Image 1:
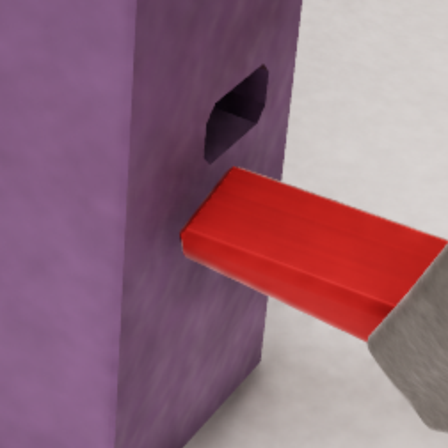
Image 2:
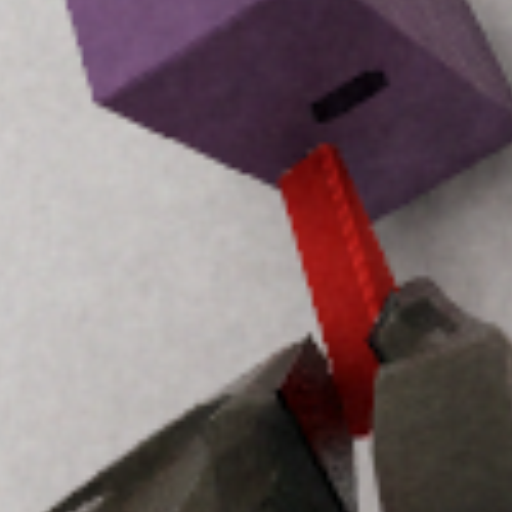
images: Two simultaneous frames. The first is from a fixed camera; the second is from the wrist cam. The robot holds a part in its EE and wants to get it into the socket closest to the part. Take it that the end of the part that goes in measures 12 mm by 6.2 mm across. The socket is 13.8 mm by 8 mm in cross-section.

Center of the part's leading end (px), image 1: (202, 206)
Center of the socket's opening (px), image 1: (236, 113)
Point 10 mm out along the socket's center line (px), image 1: (316, 143)
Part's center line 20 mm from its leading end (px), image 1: (369, 276)
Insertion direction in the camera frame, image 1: [-0.89, -0.35, 0.29]
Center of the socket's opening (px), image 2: (348, 96)
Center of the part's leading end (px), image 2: (305, 159)
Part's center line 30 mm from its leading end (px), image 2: (370, 341)
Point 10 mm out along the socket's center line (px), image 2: (371, 152)
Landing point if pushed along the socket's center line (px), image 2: (299, 142)
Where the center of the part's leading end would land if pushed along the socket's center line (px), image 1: (178, 197)
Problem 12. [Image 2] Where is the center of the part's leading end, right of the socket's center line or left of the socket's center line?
Left
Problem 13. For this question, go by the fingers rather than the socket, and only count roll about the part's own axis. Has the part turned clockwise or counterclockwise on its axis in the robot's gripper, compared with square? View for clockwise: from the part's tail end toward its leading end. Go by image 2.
Counterclockwise
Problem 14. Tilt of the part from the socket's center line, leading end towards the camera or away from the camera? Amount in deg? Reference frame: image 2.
0°
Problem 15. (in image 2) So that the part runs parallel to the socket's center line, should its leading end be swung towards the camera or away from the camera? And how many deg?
0°
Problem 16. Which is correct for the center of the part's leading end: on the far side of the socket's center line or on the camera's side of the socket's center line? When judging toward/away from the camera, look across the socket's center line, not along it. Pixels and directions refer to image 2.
Far side
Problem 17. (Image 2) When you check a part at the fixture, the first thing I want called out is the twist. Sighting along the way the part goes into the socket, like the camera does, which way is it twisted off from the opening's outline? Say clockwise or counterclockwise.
counterclockwise
